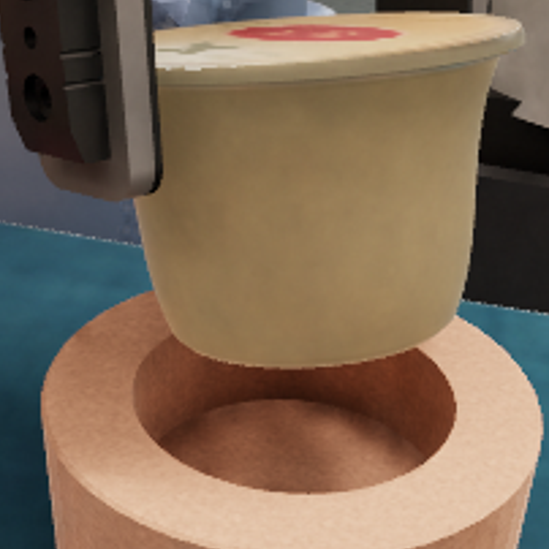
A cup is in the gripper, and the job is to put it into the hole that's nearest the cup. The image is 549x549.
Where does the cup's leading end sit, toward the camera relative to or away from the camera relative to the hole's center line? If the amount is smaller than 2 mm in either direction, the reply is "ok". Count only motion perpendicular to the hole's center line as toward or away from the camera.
away
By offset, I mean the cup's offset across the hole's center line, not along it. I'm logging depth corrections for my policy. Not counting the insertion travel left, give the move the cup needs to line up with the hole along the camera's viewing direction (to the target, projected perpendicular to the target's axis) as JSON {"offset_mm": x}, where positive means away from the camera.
{"offset_mm": -4.0}
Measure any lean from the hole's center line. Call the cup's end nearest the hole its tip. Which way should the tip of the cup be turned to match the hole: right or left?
Left
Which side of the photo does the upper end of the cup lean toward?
The left.
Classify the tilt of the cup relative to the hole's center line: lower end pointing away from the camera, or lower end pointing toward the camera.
toward
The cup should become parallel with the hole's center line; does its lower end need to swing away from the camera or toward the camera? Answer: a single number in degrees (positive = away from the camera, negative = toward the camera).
14
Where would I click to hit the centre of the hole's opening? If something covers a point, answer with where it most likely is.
(295, 393)
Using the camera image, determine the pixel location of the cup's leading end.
(314, 323)
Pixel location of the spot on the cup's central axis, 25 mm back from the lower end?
(305, 187)
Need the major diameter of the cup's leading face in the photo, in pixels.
280
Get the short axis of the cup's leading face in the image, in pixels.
84
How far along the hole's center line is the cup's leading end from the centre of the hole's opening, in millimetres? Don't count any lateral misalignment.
13.2 mm
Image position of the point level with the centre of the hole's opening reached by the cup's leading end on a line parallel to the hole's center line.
(310, 382)
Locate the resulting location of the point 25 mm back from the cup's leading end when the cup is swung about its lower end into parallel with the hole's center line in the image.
(323, 199)
